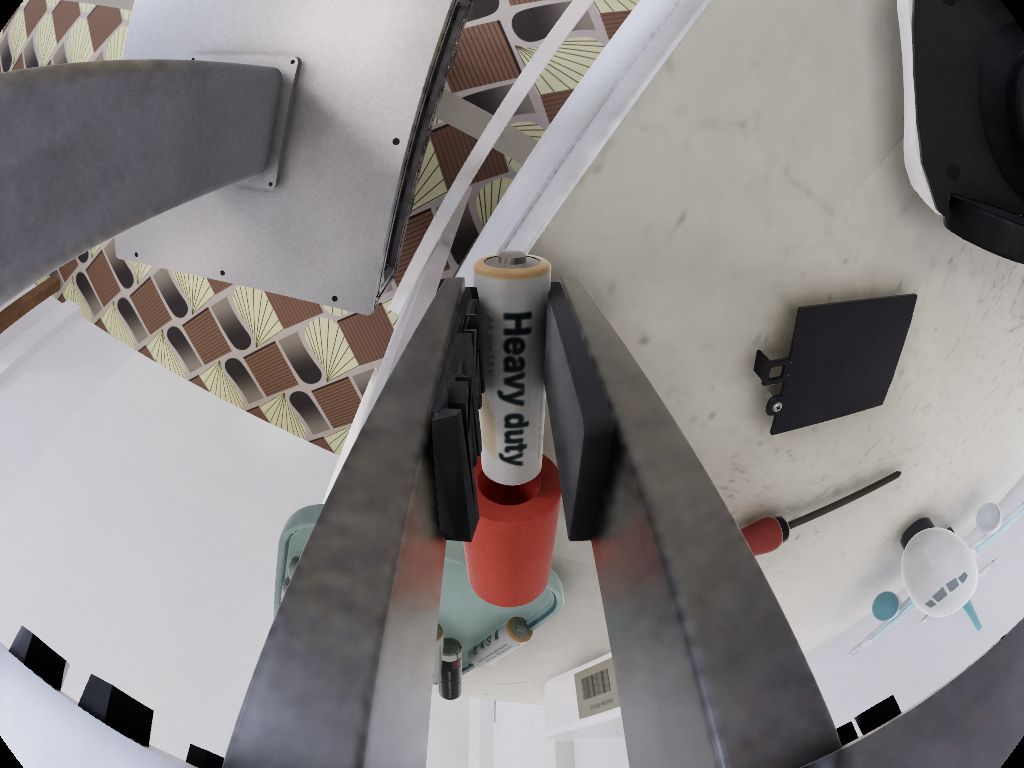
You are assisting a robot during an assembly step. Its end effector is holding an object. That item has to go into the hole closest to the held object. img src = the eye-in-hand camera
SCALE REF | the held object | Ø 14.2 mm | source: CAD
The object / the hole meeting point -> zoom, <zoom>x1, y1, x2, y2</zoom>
<zoom>320, 230, 660, 570</zoom>
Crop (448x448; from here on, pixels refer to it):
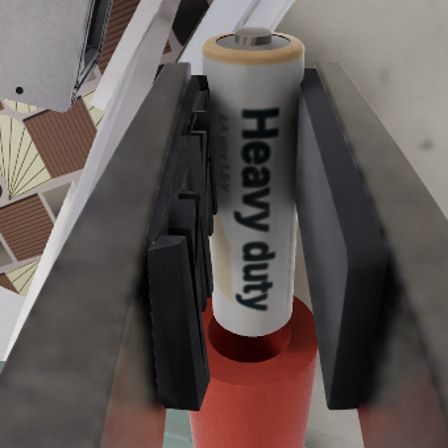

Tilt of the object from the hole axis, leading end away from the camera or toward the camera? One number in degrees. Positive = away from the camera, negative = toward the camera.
-4

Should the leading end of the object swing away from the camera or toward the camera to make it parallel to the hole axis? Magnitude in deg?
away, 4 degrees

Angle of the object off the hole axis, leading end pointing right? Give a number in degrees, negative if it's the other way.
0

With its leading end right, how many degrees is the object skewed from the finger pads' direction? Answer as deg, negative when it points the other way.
0

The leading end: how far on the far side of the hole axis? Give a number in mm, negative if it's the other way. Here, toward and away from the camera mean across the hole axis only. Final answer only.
-0.1
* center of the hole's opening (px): (249, 330)
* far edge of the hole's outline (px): (249, 300)
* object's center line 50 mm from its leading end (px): (253, 33)
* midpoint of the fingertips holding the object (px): (252, 125)
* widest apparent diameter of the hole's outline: 84 px
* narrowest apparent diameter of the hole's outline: 62 px
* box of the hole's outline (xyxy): [207, 301, 291, 362]
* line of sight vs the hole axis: 42 degrees
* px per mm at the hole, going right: 5.4
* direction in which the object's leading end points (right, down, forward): [0.00, 0.86, 0.51]
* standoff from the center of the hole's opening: 5.1 mm
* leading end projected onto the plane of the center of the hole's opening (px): (252, 331)
